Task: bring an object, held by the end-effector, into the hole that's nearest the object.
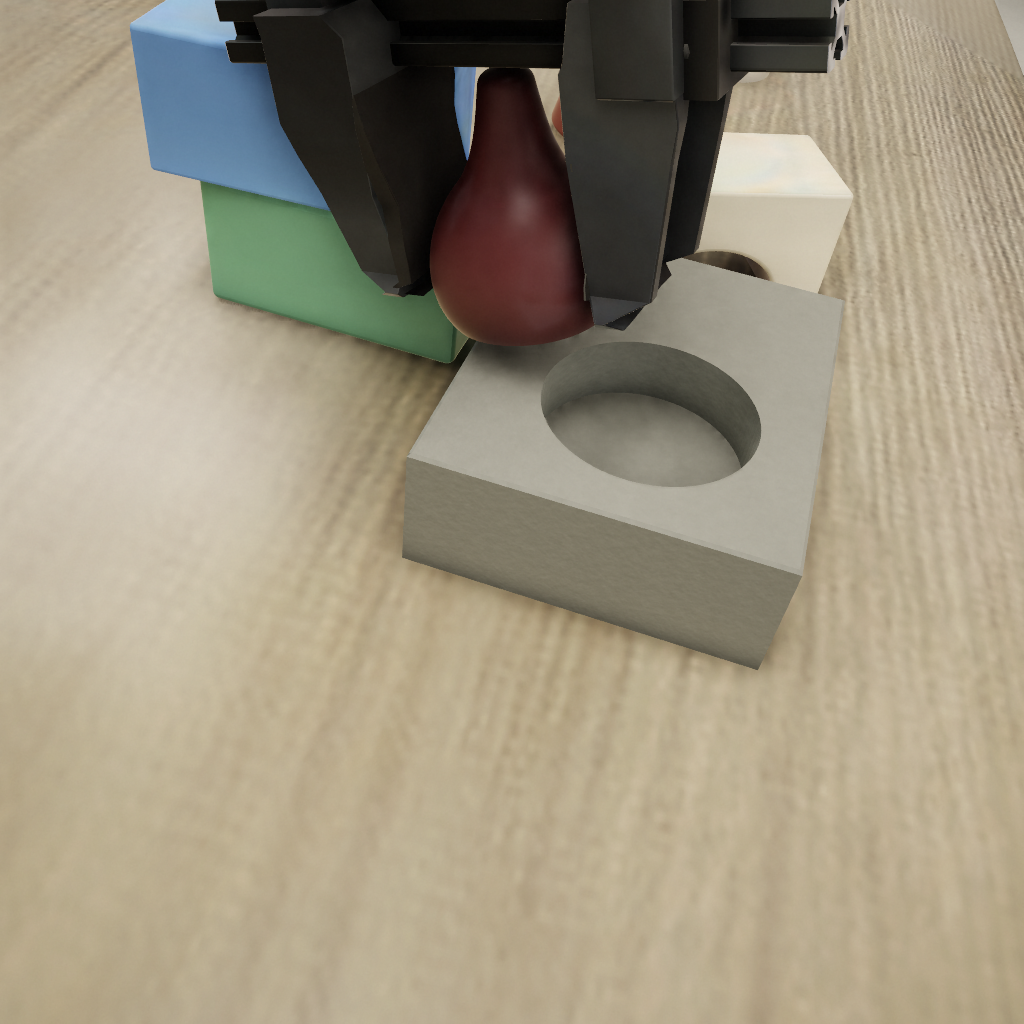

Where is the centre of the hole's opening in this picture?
(651, 408)
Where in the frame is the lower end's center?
(531, 309)
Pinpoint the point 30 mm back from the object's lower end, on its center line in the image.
(512, 136)
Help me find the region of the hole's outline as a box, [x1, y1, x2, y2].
[540, 341, 761, 486]
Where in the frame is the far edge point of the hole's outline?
(659, 344)
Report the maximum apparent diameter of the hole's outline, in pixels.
224 px
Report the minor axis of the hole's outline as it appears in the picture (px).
138 px
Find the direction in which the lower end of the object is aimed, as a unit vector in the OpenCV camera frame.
[0.11, 0.80, 0.59]
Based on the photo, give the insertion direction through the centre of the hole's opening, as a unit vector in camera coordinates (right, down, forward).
[-0.11, 0.70, 0.71]
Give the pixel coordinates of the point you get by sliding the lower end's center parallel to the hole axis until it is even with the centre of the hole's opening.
(525, 347)
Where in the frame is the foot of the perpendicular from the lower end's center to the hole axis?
(661, 371)
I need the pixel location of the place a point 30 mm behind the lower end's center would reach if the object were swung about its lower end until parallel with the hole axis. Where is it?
(554, 148)
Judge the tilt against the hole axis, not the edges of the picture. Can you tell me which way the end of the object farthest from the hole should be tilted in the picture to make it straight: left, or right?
Right
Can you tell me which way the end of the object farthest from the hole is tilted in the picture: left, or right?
Left
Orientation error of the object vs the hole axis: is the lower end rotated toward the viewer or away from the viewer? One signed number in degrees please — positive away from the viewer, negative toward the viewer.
-7
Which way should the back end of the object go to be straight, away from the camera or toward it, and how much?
Toward the camera, 7 degrees.
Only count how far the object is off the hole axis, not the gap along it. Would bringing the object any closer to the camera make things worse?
No
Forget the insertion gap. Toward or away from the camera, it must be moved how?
Toward the camera
